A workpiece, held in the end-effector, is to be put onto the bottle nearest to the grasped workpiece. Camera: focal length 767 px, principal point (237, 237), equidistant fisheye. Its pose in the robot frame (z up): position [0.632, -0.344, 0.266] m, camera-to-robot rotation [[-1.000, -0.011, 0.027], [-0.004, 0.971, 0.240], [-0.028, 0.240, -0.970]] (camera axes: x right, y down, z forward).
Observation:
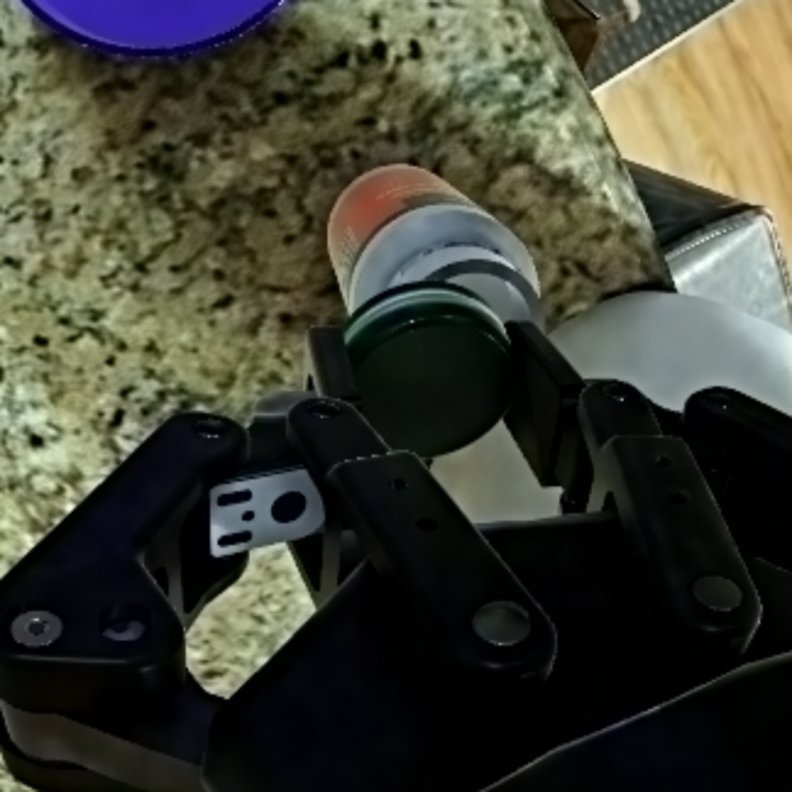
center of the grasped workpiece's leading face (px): (418, 355)
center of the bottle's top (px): (470, 336)
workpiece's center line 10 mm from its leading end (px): (426, 383)
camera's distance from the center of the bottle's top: 18.2 cm
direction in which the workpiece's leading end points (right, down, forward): [0.02, -0.46, 0.89]
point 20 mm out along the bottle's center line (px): (493, 370)
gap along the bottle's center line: 6.8 mm
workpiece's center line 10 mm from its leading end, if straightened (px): (427, 373)
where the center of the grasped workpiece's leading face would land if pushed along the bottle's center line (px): (413, 344)
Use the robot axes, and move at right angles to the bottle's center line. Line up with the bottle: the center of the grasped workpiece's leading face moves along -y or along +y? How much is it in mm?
-y, 1.8 mm
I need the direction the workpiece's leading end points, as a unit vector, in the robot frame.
[0.00, -0.24, -0.97]
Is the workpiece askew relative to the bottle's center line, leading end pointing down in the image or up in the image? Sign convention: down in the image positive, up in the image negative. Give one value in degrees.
-14
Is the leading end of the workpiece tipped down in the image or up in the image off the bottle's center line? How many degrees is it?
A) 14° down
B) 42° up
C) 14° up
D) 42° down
C
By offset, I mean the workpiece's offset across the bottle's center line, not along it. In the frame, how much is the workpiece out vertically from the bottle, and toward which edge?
1.8 mm, toward the bottom edge
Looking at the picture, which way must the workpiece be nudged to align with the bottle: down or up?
Up
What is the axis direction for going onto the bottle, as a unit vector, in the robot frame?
[0.00, 0.00, -1.00]
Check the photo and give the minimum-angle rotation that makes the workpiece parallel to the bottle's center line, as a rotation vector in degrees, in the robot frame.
[14, 0, 0]
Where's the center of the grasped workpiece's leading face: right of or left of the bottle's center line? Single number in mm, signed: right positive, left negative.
-13.6
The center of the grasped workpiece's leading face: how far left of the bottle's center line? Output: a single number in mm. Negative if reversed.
13.6
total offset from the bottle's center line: 13.7 mm
